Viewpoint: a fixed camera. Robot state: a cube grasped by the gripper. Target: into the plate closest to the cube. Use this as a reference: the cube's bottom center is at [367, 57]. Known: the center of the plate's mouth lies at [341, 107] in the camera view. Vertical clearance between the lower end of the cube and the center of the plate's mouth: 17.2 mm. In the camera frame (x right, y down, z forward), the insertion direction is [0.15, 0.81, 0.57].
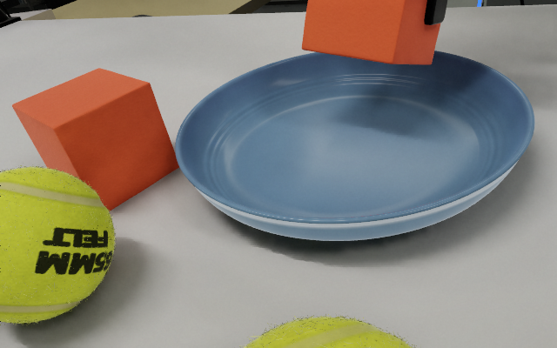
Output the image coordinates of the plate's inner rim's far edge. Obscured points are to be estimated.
[341, 49]
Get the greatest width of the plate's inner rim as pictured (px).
350 px
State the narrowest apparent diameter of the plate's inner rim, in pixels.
167 px
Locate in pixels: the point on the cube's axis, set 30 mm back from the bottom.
[377, 6]
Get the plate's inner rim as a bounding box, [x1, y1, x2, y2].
[179, 47, 527, 216]
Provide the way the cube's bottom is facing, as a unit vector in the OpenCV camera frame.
[-0.12, 0.94, 0.32]
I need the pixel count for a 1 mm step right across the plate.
1.7
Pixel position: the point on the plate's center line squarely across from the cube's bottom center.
[339, 80]
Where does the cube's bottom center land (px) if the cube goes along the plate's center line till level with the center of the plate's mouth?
[368, 83]
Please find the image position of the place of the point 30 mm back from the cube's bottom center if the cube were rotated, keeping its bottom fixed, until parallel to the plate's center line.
[365, 7]
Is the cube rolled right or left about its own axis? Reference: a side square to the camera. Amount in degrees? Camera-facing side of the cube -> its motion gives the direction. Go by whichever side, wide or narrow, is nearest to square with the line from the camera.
left, 26 deg
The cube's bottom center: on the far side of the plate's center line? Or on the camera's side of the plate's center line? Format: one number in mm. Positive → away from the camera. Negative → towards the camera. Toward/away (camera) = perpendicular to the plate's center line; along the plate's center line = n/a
+30
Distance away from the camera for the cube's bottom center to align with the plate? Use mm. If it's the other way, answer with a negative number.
-30
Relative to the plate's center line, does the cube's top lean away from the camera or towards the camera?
away
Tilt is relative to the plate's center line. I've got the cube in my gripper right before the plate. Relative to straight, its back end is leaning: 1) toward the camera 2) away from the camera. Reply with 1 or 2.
2
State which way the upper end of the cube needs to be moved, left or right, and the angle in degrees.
Left, 13 degrees
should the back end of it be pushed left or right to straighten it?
left
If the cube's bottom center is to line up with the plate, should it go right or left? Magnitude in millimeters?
left, 17 mm
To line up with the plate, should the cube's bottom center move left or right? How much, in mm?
left, 17 mm
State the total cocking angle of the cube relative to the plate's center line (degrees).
22 deg
